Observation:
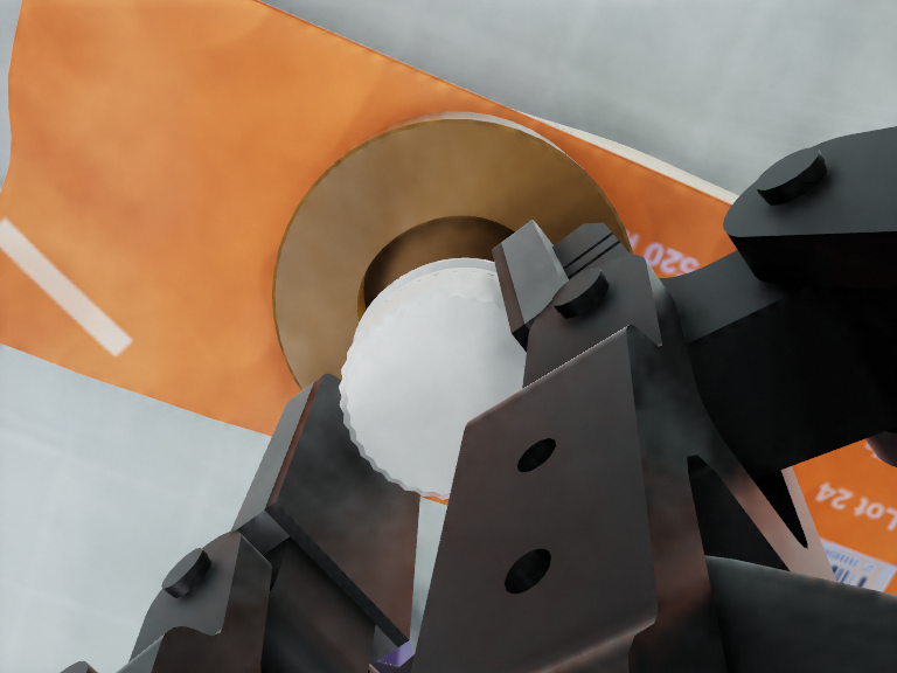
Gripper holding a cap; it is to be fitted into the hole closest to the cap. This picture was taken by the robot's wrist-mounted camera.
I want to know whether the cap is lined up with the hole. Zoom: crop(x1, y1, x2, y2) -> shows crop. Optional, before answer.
crop(310, 90, 760, 540)
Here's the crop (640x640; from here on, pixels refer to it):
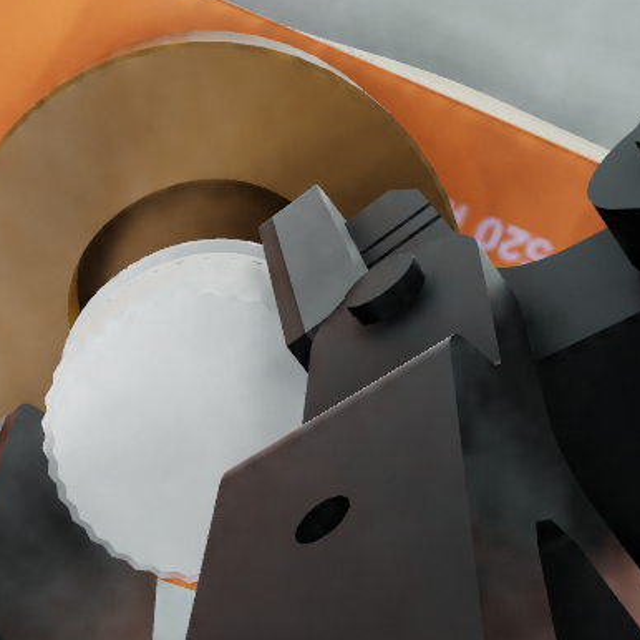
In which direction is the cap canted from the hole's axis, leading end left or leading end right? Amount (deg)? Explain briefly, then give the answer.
Leading end at [212, 384]
10 mm back along its center line: [203, 409]
If it were straight, that would be at [212, 419]
The difference has a component of 9.5 px left
At about 10.46 px/mm, that's 9.5 / 10.46 = 0.9 mm
Its back end leans asin(0.9 / 10) = 5° that way, so its leading end points right
=> 5° right
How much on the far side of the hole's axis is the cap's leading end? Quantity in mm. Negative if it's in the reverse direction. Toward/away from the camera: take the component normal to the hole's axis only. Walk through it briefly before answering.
Leading end at [212, 384], hole at [206, 310]
Gap along the axis ≈ 26.3 mm
Pushed straight in, it lands at [210, 312]
Its miss has a component of 2.0 px to the far side
Scale that way ≈ 7.77 px/mm
Offset = 2.0 / 7.77 = 0.3 mm
=> 0.3
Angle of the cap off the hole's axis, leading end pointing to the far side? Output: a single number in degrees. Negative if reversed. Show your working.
If it were straight, the cap would be seen about 20° from end-on
It's seen about 15° from end-on
Its back end leans 20 - 15 = 5° to the near side, so its leading end points to the far side
=> 5
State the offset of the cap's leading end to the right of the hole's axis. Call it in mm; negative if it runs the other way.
0.5
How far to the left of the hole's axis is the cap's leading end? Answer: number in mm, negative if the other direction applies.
-0.5
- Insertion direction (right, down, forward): [0.01, -0.31, 0.95]
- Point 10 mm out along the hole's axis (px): [206, 334]
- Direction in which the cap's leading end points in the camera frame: [0.10, -0.21, 0.97]
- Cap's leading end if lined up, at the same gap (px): [206, 381]
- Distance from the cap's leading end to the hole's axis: 0.6 mm
